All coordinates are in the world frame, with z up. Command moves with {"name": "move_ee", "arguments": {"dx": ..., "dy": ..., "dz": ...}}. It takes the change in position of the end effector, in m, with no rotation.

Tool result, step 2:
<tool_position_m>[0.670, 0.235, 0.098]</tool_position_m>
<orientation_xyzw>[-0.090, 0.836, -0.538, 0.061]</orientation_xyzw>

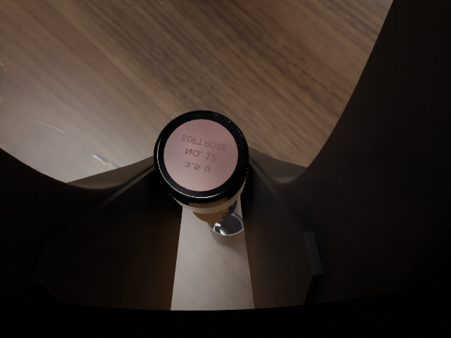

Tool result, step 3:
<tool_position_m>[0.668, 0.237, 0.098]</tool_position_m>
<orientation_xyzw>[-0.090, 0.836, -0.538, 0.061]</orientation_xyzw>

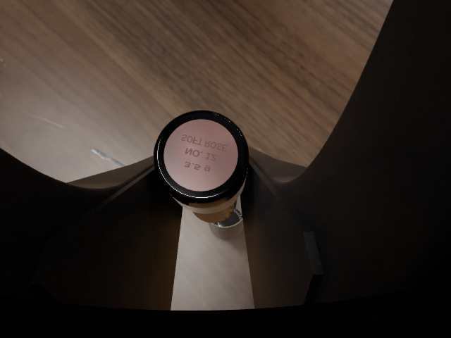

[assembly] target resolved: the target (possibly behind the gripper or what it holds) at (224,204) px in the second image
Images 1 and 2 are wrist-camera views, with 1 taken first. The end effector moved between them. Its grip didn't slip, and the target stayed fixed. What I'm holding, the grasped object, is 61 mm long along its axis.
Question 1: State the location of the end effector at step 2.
[0.670, 0.235, 0.098]
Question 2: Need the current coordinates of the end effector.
[0.668, 0.237, 0.098]
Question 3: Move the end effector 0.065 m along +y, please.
{"name": "move_ee", "arguments": {"dx": 0.000, "dy": 0.065, "dz": 0.000}}
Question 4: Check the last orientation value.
[-0.090, 0.836, -0.538, 0.061]
